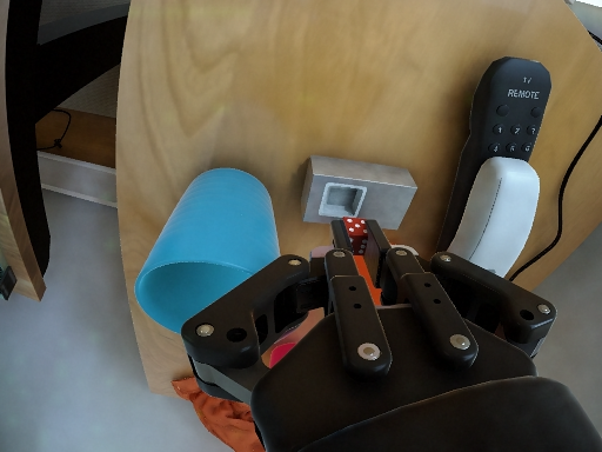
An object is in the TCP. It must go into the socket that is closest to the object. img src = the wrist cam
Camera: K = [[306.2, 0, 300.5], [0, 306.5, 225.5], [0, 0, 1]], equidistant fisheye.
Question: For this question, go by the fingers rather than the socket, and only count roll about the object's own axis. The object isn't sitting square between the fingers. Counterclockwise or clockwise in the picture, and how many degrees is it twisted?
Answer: Clockwise, 7°
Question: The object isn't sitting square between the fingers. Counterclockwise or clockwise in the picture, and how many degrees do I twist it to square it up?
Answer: Counterclockwise, 7°
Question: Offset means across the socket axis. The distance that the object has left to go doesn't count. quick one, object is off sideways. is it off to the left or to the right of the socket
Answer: to the right
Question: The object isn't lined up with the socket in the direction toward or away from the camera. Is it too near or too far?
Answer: Too far
